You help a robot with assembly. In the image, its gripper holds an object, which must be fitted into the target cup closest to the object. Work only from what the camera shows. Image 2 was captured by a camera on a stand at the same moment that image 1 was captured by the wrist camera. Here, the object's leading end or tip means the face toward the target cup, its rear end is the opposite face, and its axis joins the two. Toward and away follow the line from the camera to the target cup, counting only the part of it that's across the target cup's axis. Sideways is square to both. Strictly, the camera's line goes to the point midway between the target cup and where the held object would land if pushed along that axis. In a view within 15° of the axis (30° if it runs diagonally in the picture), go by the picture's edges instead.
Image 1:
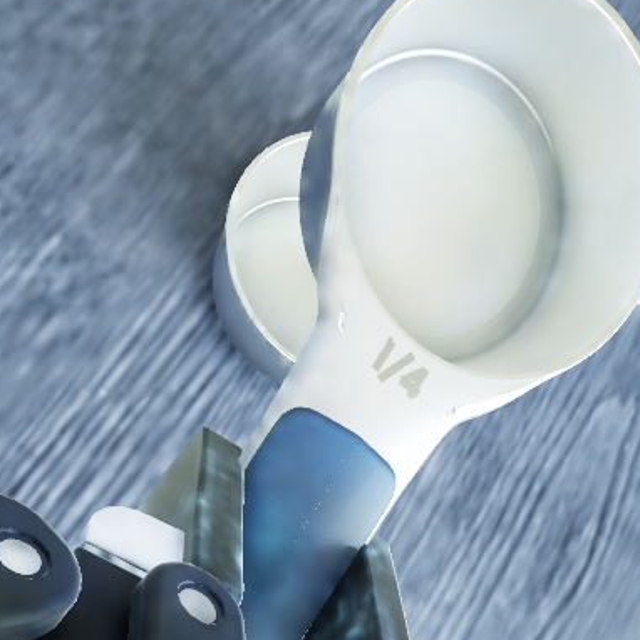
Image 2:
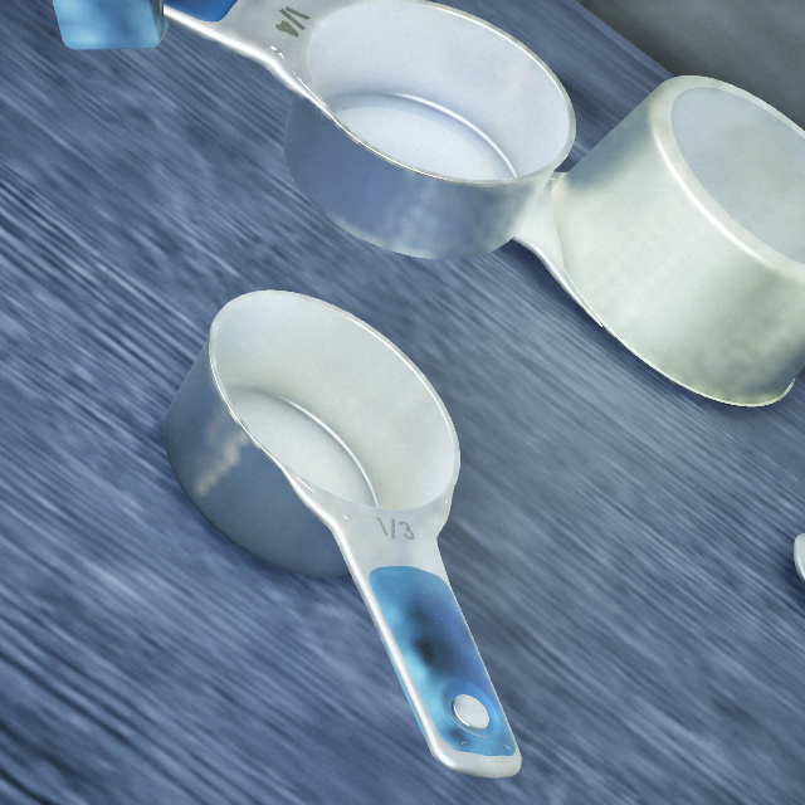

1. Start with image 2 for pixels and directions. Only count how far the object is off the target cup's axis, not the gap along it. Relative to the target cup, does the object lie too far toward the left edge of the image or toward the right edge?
It lies too far toward the left edge.
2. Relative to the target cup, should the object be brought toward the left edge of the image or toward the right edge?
It should be brought toward the right edge.
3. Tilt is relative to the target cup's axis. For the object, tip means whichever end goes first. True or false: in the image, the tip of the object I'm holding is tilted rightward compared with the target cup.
True
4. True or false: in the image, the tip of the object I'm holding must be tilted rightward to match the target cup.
False
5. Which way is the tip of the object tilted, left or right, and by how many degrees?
Right, 12.7 degrees
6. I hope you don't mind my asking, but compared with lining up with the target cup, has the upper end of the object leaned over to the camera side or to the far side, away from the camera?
Camera side
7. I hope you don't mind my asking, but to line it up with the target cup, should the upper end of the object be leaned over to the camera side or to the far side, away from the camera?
Far side
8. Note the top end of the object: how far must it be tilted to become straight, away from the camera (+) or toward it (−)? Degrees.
7.3°
